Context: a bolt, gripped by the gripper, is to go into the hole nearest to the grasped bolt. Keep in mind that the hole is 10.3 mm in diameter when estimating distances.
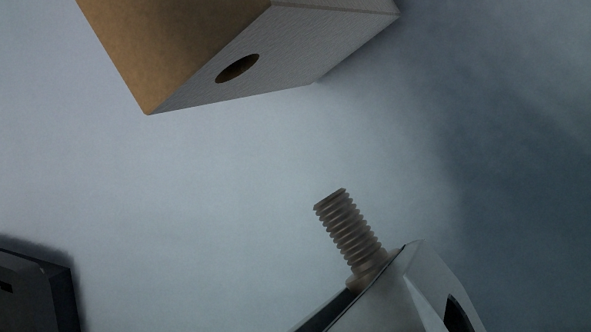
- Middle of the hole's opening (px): (237, 68)
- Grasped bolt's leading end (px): (327, 196)
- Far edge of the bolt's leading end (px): (327, 196)
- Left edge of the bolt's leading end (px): (310, 207)
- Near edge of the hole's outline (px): (233, 62)
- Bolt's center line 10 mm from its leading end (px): (354, 239)
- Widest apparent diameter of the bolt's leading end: 40 px
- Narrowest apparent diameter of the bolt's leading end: 1 px
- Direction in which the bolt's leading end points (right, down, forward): [-0.54, -0.84, 0.09]
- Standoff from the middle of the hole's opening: 31.2 mm
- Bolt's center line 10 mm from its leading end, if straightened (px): (354, 239)
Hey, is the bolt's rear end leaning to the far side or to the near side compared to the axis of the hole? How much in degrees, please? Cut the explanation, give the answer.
1 degree to the near side
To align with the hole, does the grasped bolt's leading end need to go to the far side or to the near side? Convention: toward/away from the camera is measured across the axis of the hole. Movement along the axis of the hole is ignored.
Near side
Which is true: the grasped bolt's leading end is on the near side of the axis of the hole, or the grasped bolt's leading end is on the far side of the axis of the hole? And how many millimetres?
2.5 mm to the far side
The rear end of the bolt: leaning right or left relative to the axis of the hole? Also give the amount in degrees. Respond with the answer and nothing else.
1 degree right
